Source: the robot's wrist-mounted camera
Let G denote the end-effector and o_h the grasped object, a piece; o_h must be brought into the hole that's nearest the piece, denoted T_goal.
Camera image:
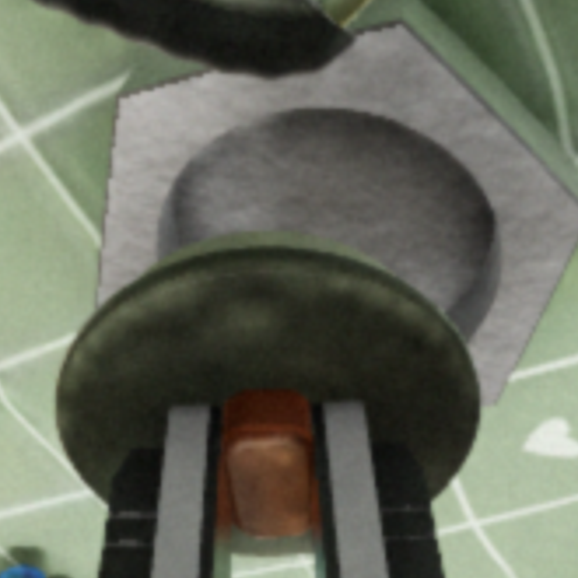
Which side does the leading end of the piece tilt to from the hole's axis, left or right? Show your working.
Leading end at (267, 366)
20 mm back along its center line: (268, 469)
If it were straight, that would be at (249, 468)
The difference has a component of 19.6 px right
At about 7.59 px/mm, that's 19.6 / 7.59 = 2.6 mm
Its back end leans asin(2.6 / 20) = 7° that way, so its leading end points left
Final answer: left

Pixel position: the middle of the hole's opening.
(327, 266)

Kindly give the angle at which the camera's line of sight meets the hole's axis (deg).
36

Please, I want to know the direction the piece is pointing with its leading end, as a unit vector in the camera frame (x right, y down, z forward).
[-0.05, -0.67, 0.75]

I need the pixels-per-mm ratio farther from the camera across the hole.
4.7

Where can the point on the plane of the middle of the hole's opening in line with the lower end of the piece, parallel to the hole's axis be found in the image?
(286, 260)
